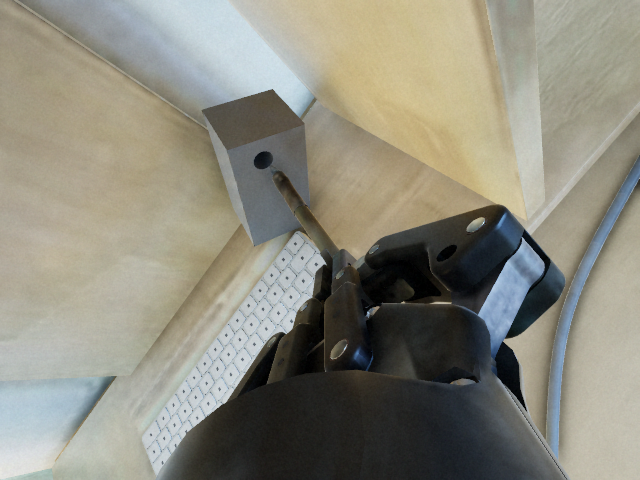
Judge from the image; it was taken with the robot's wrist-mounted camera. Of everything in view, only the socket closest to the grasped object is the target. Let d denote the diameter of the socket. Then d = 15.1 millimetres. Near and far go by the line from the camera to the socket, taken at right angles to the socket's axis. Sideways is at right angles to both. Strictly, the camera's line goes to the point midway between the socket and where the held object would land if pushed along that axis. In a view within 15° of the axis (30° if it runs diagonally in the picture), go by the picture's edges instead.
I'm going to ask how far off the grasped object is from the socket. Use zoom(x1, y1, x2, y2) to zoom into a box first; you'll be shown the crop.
zoom(210, 130, 310, 230)
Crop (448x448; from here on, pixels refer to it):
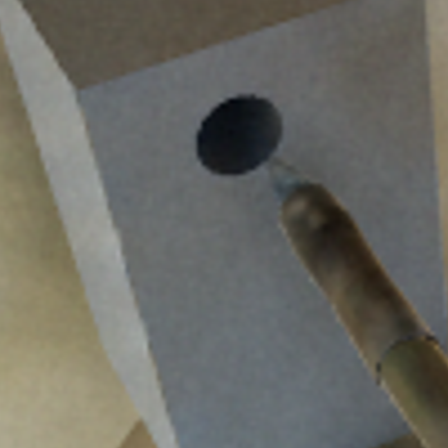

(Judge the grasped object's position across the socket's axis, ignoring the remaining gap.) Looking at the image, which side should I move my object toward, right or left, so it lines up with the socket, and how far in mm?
Left, 2.1 mm

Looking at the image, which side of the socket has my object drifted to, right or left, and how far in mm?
Right, 2.1 mm
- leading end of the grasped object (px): [272, 160]
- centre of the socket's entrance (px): [239, 136]
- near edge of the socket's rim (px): [217, 105]
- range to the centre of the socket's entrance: 26.0 cm
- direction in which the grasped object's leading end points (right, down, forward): [-0.47, -0.68, 0.56]
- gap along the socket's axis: 10.3 mm
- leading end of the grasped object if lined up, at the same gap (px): [265, 172]
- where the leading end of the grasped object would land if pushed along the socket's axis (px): [247, 125]
